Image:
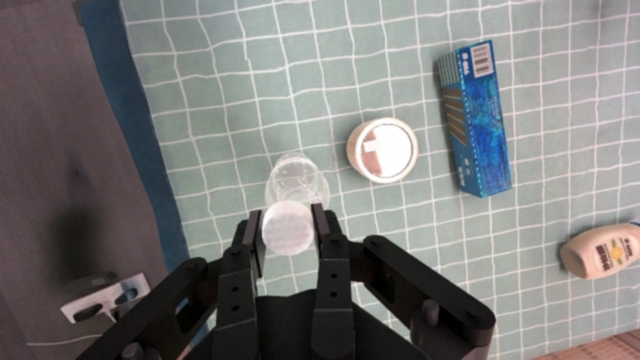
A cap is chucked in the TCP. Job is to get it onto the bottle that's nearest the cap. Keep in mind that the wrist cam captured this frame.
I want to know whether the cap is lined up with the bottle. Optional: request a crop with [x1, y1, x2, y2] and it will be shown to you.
[240, 160, 340, 260]
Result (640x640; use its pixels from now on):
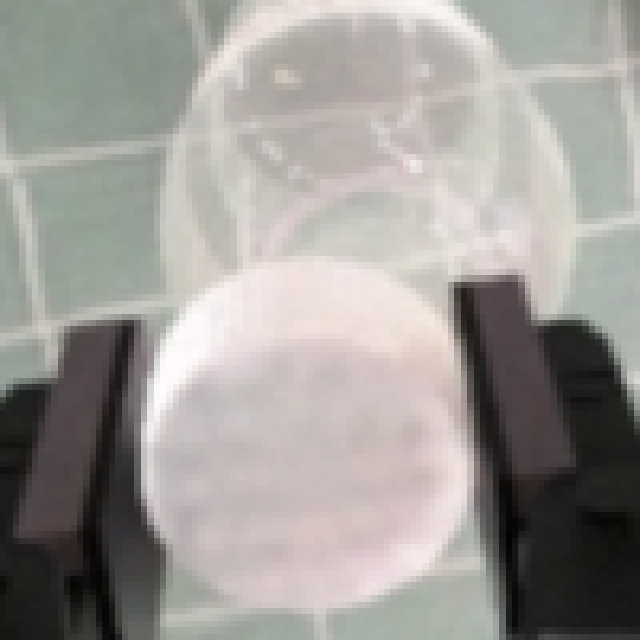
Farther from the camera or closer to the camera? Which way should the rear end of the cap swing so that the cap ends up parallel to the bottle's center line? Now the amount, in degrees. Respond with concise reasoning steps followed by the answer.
Leading end at (309, 400)
10 mm back along its center line: (310, 455)
If it were straight, that would be at (309, 434)
The difference has a component of 21.3 px farther from the camera
At about 10.56 px/mm, that's 21.3 / 10.56 = 2.0 mm
Its rear end leans asin(2.0 / 10) = 12° that way, so its leading end points closer to the camera
Answer: Closer, 12°
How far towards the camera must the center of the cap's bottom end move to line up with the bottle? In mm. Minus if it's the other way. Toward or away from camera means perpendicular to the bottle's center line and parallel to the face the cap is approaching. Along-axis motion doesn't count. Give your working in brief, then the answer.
Leading end at (309, 400), bottle at (382, 325)
Gap along the axis ≈ 34.7 mm
Pushed straight on, it lands at (310, 304)
Its miss has a component of 26.3 px closer to the camera
Scale that way ≈ 8.42 px/mm
Offset = 26.3 / 8.42 = 3.1 mm
Answer: -3.1
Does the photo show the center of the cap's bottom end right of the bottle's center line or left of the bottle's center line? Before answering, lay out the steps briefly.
Leading end at (309, 400), bottle at (382, 325)
Gap along the axis ≈ 34.7 mm
Pushed straight on, it lands at (310, 304)
Its miss has a component of 70.6 px left
Scale that way ≈ 8.74 px/mm
Offset = 70.6 / 8.74 = 8.1 mm
Answer: Left
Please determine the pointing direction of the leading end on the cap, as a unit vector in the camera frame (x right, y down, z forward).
[-0.10, -0.36, 0.93]
